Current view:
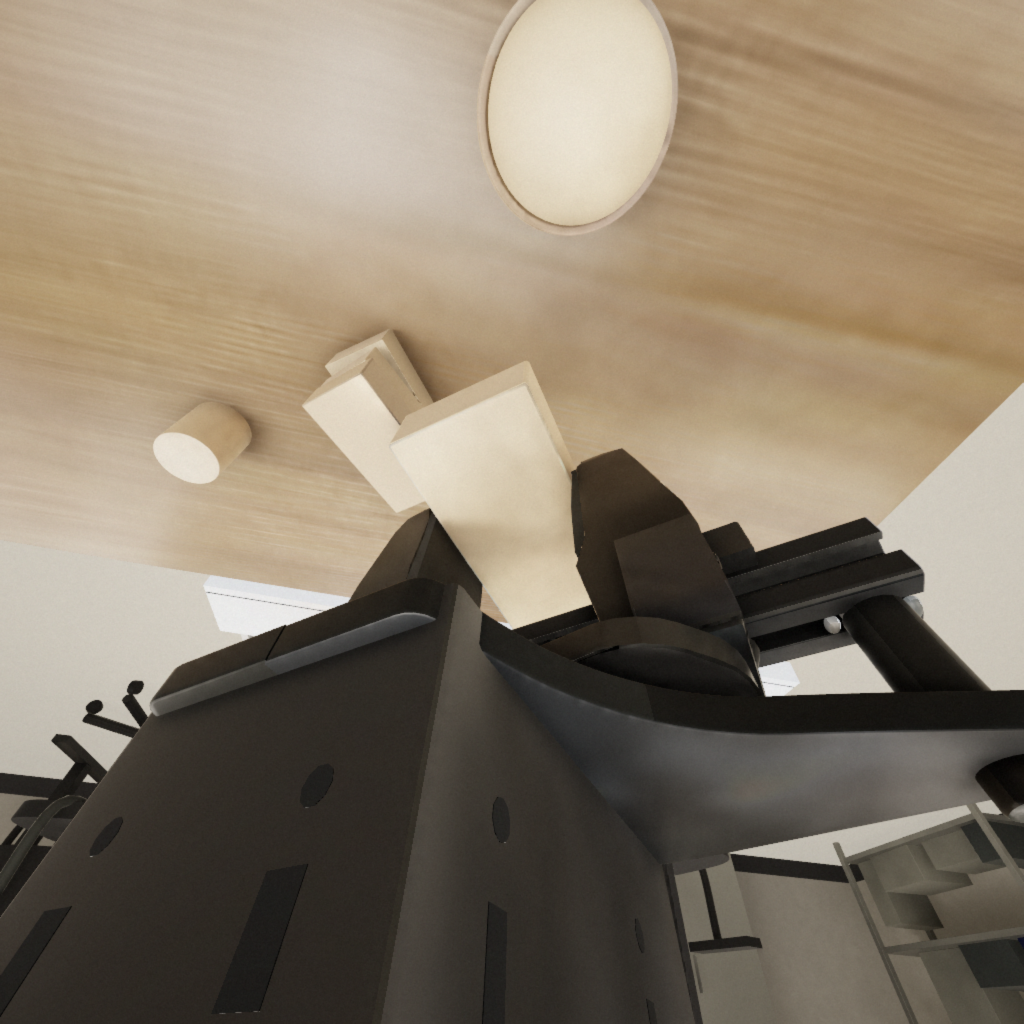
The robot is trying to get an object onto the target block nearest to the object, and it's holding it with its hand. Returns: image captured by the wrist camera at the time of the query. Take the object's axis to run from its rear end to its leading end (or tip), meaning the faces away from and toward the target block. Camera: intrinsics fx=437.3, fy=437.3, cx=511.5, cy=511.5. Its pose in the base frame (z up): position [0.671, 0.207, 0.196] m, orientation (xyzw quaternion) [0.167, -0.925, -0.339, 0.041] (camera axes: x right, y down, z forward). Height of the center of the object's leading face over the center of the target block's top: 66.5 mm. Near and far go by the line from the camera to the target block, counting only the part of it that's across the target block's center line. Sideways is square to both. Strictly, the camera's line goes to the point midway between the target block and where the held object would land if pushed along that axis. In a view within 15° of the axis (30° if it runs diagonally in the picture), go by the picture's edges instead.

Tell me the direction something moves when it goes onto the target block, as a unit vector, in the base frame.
[0.00, 0.00, -1.00]
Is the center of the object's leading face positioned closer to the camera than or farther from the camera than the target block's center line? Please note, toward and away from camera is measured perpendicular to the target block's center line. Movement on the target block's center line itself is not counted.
closer
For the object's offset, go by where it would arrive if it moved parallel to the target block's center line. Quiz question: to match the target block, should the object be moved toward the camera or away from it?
Away from it
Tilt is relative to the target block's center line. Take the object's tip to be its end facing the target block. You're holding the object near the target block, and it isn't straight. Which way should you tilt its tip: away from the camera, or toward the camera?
toward
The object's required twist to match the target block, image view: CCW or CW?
CCW
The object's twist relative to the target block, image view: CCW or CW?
CW
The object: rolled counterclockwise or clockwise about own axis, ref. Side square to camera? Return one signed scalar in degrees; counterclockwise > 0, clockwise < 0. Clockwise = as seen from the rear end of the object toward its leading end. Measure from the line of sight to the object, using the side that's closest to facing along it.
+26
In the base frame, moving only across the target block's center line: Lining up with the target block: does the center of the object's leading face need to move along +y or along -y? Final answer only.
+y
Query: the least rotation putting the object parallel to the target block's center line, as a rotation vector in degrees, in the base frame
[-5, -2, 0]
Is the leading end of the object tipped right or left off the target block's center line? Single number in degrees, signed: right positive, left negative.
+2
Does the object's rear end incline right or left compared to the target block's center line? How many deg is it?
2° left
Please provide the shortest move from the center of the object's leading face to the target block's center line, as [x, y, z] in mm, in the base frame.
[45.4, 47.6, 0.0]
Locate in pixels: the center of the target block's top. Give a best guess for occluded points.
(380, 451)
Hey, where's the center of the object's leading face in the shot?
(522, 498)
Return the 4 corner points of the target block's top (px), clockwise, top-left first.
(301, 405), (362, 372), (450, 490), (395, 513)
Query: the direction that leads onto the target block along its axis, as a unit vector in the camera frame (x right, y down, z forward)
[0.04, -0.64, 0.77]
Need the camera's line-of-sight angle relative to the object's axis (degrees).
33
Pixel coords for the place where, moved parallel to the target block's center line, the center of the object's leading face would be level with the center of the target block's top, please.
(525, 384)
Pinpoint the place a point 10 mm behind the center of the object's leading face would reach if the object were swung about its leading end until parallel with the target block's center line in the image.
(521, 525)
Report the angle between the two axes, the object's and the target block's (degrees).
5
